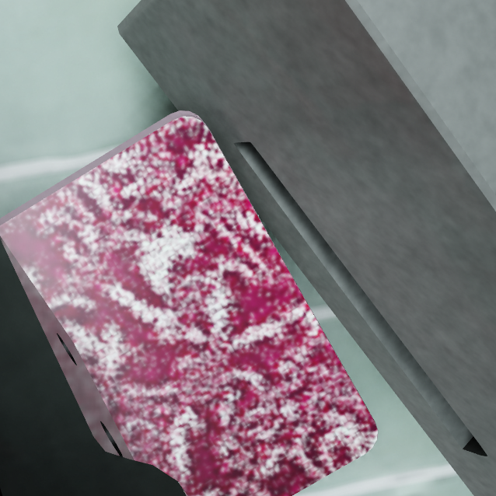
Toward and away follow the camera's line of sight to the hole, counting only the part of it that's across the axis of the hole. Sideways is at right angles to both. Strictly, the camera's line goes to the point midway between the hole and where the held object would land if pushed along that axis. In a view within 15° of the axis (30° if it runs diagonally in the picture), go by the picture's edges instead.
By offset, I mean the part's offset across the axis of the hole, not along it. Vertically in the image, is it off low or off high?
High
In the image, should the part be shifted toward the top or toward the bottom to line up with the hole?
Toward the bottom
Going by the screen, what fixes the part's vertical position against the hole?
Bring it lower
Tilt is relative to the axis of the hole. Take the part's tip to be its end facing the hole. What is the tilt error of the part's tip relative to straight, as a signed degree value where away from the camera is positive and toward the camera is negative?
-13°
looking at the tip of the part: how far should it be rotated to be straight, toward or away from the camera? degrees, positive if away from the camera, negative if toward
+13°
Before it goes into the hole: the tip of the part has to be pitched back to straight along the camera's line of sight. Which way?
Away from the lens
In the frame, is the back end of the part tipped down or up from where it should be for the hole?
up
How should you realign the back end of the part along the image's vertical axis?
Tilt it down
